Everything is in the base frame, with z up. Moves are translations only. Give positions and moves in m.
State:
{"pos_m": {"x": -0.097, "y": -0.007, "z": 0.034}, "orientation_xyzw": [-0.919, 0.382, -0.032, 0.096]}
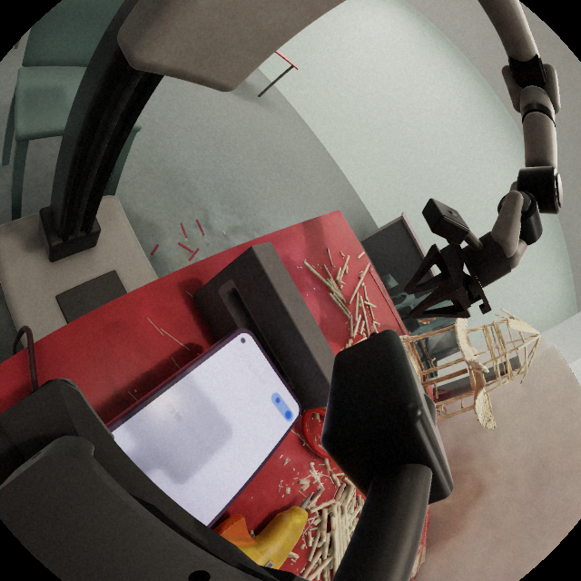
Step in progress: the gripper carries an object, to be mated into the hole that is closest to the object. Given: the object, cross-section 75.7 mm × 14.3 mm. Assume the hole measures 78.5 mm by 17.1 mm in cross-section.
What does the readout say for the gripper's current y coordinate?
-0.007 m
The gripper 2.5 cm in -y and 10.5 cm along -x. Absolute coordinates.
{"x": -0.202, "y": -0.032, "z": 0.034}
